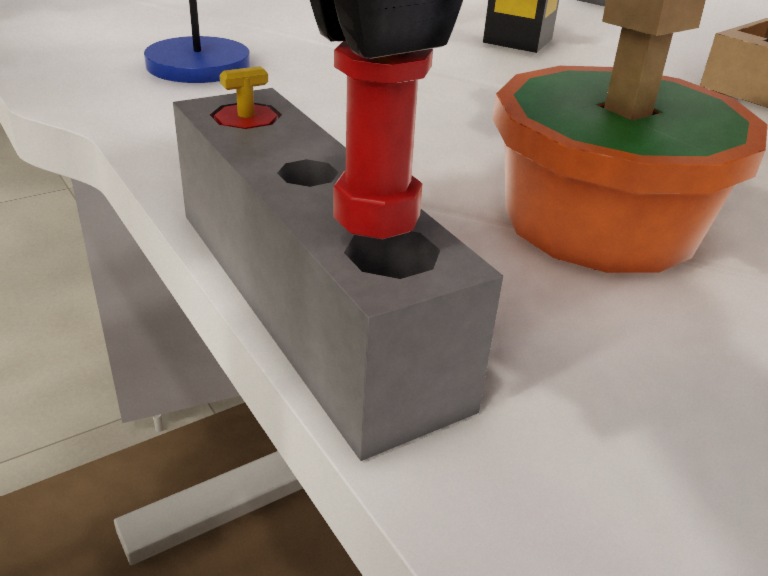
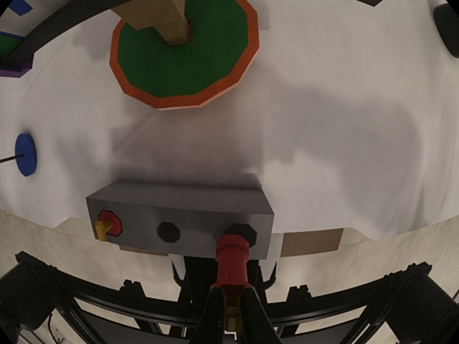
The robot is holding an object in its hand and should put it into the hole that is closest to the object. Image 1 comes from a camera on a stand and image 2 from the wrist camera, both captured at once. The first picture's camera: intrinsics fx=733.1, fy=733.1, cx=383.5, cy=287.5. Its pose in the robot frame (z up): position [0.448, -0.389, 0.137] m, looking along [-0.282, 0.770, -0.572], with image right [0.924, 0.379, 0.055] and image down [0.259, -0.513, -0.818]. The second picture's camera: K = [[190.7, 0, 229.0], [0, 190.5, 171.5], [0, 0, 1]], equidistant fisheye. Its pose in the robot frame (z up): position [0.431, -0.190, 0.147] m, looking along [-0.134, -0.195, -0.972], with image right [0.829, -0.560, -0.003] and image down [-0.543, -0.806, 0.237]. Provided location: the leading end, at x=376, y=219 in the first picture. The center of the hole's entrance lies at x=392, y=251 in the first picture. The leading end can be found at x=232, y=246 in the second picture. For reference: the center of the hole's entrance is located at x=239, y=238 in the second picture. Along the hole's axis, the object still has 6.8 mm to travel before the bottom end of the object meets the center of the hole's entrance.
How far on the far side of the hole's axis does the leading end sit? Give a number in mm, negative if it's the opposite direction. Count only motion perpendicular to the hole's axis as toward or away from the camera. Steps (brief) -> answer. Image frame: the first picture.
The first picture: leading end at x=376, y=219, hole at x=392, y=251
The second picture: leading end at x=232, y=246, hole at x=239, y=238
Let g be the gap along the axis, d the offset away from the first picture's camera, and s the offset to the right in the first picture
s ≈ -4.2 mm
In the first picture it looks 7.3 mm out along the axis: 0.85 g + 0.53 d + 0.01 s = 7.3
In the second picture it looks 4.8 mm out along the axis: 0.56 g - 0.54 d - 0.63 s = 4.8
Solving: g = 6.8 mm, d = 3.0 mm
Answer: 3.0

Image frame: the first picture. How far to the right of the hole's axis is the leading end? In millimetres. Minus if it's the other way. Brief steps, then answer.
Leading end at x=376, y=219, hole at x=392, y=251
Gap along the axis ≈ 6.8 mm
Pushed straight in, it lands at x=375, y=243
Its miss has a component of 17.5 px left
Scale that way ≈ 4.18 px/mm
Offset = 17.5 / 4.18 = 4.2 mm
Answer: -4.2

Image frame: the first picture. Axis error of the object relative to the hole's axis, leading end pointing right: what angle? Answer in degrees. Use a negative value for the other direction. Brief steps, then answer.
Leading end at x=376, y=219
30 mm back along its center line: x=382, y=95
If it were straight, that would be at x=383, y=96
The difference has a component of 1.8 px left
At about 4.71 px/mm, that's 1.8 / 4.71 = 0.4 mm
Its back end leans asin(0.4 / 30) = 1° that way, so its leading end points right
Answer: 1
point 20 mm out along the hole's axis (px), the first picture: x=398, y=175
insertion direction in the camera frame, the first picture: [-0.05, 0.82, 0.57]
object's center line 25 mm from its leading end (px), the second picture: x=232, y=275
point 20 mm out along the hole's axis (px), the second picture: x=241, y=258
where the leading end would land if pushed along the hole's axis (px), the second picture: x=232, y=240

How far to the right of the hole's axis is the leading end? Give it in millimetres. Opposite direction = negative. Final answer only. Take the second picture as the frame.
-4.9

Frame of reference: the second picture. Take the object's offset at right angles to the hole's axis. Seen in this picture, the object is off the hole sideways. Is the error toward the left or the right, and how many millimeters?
Toward the left, 4.9 mm

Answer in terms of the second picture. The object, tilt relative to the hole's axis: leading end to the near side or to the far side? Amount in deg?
0 degrees

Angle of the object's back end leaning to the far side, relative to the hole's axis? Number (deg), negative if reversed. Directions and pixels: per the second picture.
0
